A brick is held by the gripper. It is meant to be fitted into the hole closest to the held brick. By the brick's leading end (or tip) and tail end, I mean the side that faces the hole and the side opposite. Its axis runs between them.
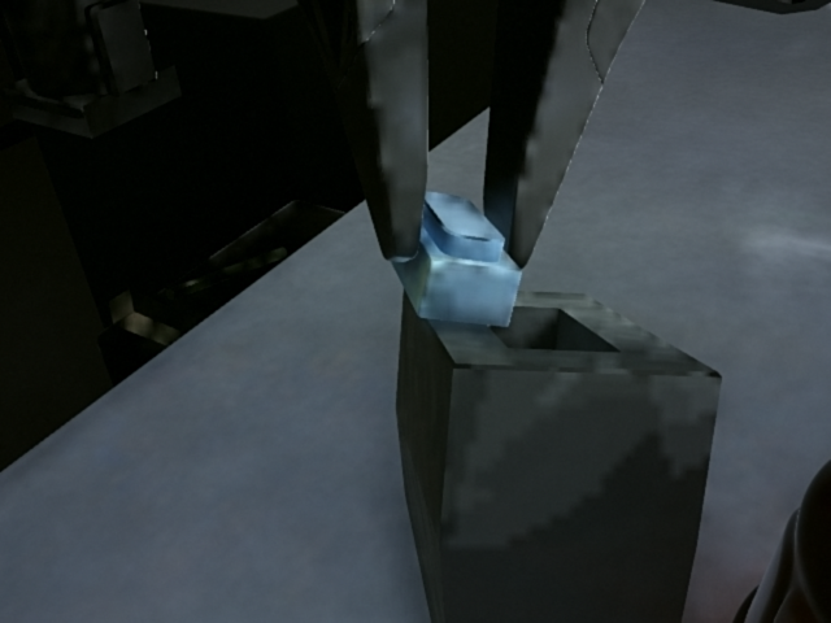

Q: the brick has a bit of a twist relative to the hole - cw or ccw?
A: ccw
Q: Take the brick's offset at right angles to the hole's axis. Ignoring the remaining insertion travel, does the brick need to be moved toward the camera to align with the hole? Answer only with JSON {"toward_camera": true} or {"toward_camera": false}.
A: {"toward_camera": true}
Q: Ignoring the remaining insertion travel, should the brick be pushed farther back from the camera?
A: No.
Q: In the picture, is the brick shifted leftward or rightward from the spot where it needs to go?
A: It's shifted leftward.
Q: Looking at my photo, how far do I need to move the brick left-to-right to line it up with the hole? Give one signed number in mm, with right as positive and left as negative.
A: +17.3 mm
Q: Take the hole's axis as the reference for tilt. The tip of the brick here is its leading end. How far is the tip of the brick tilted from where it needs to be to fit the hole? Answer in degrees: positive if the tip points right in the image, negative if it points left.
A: -9°
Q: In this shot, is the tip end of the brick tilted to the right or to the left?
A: It's tilted to the left.
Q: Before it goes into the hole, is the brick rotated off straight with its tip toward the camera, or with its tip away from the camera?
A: It's rotated with its tip away from the camera.
